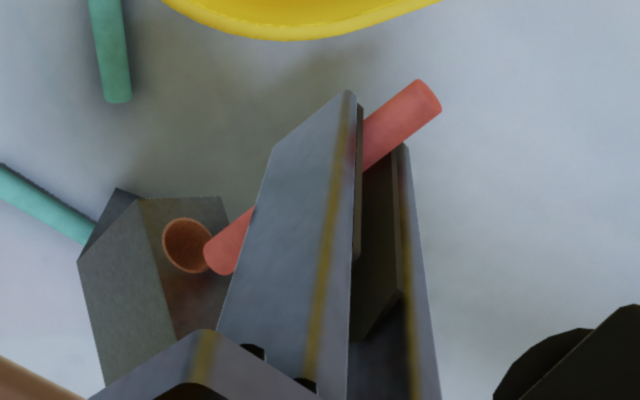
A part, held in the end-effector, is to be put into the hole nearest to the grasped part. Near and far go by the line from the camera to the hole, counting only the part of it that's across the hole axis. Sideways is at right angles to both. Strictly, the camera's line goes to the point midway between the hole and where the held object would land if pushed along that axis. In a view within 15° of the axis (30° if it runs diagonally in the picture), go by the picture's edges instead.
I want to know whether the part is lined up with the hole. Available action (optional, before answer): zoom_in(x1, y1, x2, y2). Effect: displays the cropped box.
zoom_in(120, 200, 290, 370)
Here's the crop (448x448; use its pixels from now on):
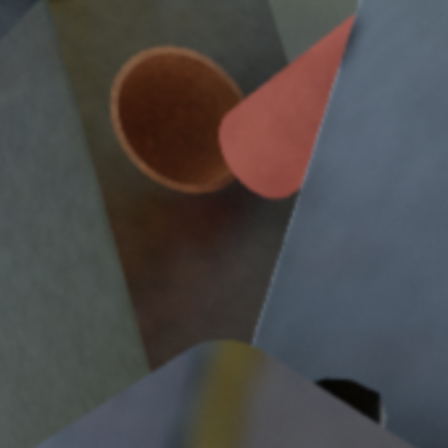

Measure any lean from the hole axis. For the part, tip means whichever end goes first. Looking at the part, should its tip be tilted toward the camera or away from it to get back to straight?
away

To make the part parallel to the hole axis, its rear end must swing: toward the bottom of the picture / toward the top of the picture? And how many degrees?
0 degrees
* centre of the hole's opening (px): [184, 118]
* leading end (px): [257, 154]
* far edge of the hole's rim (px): [229, 84]
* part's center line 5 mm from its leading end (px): [288, 130]
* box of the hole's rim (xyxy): [118, 53, 246, 185]
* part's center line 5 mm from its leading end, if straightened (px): [282, 136]
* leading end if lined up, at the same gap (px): [210, 96]
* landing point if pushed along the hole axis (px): [230, 175]
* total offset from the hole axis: 8 mm
